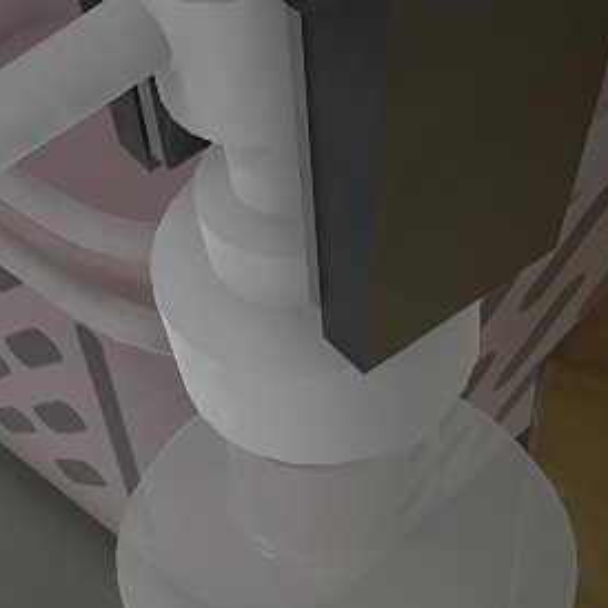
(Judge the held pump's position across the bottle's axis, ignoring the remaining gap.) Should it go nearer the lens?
Yes
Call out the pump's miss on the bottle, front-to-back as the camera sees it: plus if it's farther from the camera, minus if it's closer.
+1 mm
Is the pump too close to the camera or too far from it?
Too far
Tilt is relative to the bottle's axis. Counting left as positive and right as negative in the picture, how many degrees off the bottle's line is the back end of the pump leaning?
5.9°
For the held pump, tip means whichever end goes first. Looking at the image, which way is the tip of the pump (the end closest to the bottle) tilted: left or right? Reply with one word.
right
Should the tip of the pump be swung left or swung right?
It should be swung left.
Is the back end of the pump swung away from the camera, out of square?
No
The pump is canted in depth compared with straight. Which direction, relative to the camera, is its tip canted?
Away from the camera
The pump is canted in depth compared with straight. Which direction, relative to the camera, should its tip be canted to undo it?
Toward the camera
